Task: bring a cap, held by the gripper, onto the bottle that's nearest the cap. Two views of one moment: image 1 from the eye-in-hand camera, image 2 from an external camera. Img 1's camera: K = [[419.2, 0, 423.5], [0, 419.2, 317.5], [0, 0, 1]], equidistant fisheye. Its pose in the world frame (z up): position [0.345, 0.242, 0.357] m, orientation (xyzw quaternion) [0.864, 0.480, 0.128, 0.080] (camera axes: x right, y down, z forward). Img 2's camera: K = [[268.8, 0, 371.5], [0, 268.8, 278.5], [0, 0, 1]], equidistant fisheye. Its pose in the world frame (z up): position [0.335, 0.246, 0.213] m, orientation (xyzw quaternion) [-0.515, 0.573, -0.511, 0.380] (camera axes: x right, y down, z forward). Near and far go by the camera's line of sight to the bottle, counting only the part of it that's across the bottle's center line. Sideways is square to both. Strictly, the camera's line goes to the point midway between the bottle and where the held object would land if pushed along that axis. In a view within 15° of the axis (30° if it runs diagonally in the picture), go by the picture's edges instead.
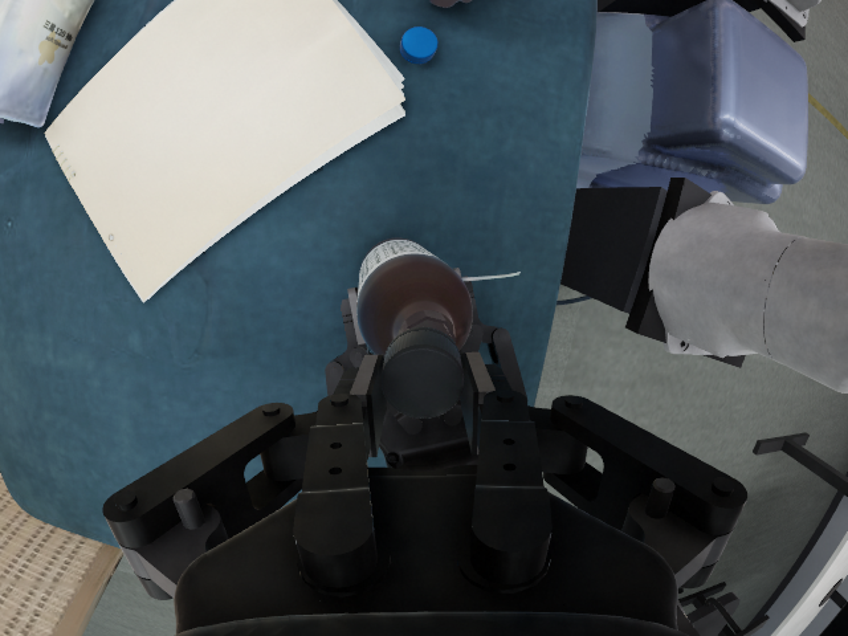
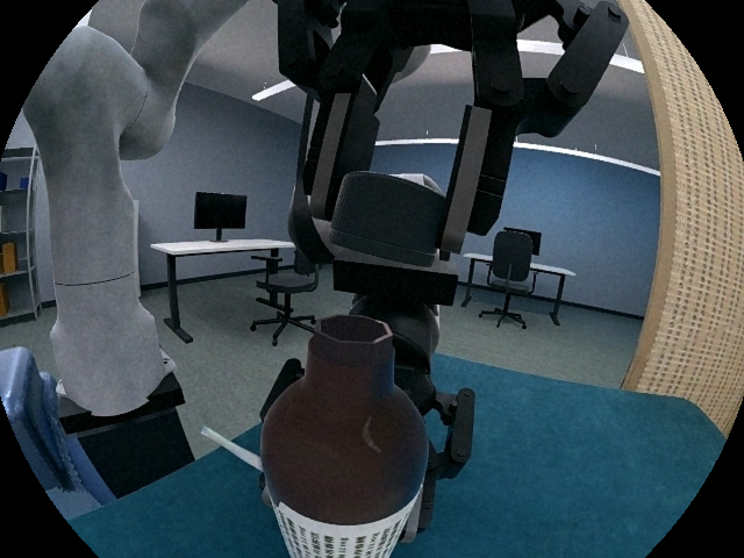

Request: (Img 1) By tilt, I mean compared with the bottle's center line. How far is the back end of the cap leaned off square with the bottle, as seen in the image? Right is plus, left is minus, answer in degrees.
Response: -9°
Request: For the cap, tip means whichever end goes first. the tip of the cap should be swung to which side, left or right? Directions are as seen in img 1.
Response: left
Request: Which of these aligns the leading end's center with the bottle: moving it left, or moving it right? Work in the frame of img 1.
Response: Right
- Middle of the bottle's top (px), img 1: [429, 342]
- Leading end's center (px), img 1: [422, 362]
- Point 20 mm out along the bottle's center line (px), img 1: [437, 358]
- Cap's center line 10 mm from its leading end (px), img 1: [422, 373]
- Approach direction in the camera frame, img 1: [-0.14, -0.26, 0.95]
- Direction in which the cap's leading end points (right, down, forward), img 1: [0.00, -0.32, 0.95]
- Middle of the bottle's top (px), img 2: [352, 327]
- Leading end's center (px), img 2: [379, 252]
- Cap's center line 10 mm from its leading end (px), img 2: [388, 217]
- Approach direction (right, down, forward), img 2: [-0.09, 0.98, 0.19]
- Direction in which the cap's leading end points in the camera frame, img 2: [-0.24, 0.95, 0.18]
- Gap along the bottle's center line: 0.023 m
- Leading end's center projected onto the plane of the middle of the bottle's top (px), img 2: [372, 331]
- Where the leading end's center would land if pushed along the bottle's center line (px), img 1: [415, 343]
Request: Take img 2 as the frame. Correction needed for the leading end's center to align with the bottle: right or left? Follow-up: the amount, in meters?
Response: 0.006 m left
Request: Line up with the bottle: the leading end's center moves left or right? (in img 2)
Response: Left
